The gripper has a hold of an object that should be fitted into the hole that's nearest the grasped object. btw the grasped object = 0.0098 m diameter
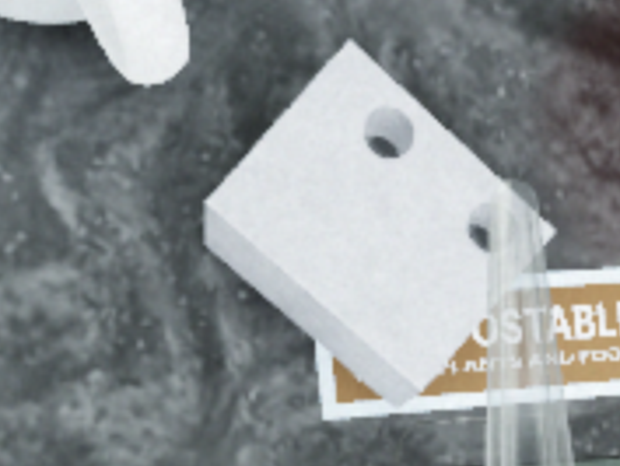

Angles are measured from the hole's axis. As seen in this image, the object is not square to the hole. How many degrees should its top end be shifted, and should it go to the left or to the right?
12 degrees, to the right
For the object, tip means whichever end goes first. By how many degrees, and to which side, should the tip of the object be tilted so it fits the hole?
12° to the left
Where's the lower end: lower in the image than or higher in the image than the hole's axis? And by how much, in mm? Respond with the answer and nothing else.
lower, 0.2 mm
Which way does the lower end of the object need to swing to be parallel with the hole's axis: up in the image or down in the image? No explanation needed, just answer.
down
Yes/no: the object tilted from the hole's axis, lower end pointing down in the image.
no
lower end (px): [513, 204]
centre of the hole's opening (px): [492, 227]
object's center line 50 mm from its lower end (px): [517, 270]
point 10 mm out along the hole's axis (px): [502, 215]
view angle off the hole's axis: 19°
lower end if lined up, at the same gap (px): [513, 203]
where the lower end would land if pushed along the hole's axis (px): [491, 228]
